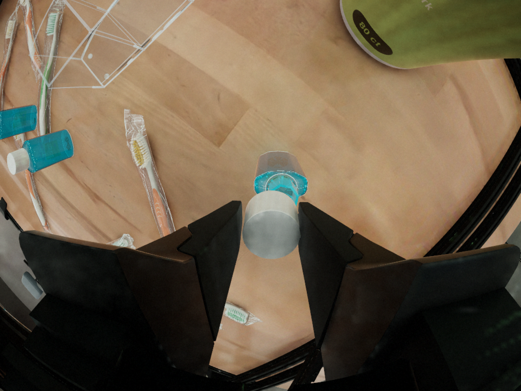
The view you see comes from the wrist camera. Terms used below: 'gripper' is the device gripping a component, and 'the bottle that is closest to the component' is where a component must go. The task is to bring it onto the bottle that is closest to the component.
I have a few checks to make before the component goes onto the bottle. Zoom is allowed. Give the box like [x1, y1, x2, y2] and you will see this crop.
[190, 130, 310, 250]
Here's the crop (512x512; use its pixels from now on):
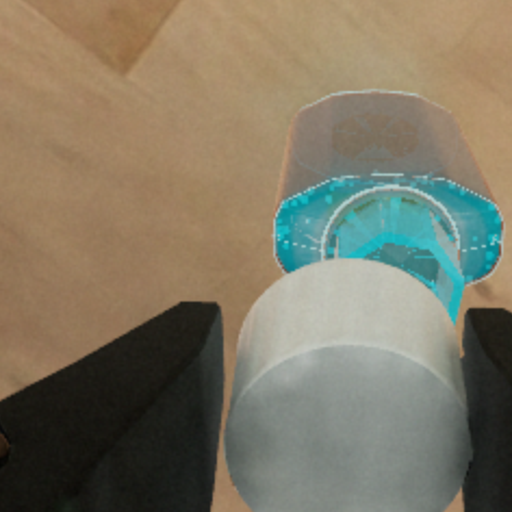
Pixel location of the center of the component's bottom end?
(348, 360)
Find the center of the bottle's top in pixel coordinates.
(397, 295)
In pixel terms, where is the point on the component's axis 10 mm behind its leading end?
(348, 408)
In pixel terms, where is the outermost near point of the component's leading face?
(338, 256)
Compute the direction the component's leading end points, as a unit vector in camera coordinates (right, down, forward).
[0.04, -0.38, 0.92]
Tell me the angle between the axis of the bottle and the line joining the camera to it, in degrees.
23.6
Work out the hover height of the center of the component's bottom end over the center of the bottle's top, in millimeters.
27.2
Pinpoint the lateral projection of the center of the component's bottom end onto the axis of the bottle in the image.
(410, 397)
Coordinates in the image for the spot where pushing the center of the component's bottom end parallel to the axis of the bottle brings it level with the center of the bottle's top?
(346, 263)
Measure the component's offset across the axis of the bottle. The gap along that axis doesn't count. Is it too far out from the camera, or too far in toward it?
Too far in toward the camera, 5.0 mm.
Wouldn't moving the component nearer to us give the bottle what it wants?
No
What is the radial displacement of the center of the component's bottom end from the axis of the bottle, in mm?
8.0
